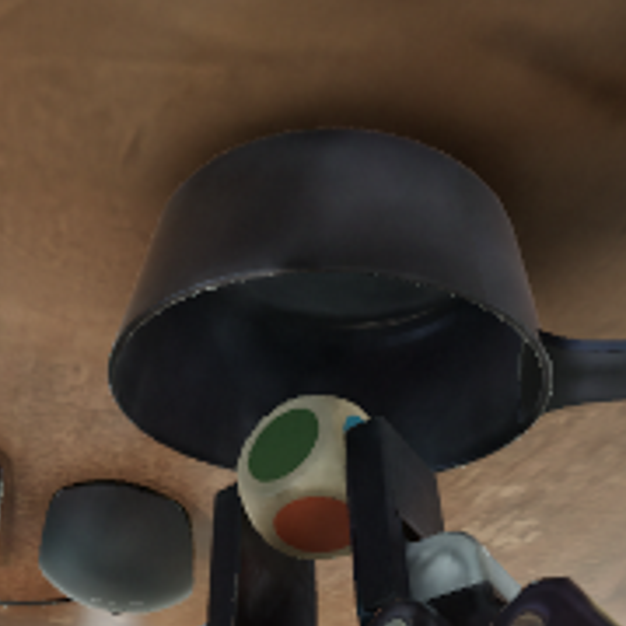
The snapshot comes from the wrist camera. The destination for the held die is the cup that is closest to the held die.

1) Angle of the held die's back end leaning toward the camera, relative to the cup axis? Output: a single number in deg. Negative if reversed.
18
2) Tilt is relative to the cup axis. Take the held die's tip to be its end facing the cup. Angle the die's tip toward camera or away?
toward
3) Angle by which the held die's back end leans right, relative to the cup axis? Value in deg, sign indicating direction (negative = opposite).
1
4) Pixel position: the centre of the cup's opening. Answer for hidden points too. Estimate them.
(328,396)
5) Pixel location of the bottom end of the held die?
(318,434)
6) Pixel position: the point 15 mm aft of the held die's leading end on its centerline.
(317,497)
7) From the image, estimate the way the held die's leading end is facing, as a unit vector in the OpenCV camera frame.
[0.04, -0.65, 0.75]
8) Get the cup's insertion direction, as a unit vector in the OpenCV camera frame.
[0.06, -0.85, 0.52]
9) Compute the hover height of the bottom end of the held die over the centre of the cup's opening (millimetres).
10.3
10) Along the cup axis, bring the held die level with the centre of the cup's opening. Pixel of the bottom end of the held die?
(320,385)
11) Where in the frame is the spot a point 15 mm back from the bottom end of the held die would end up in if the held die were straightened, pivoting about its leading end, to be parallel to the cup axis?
(315,511)
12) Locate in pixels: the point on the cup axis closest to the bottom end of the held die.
(326,444)
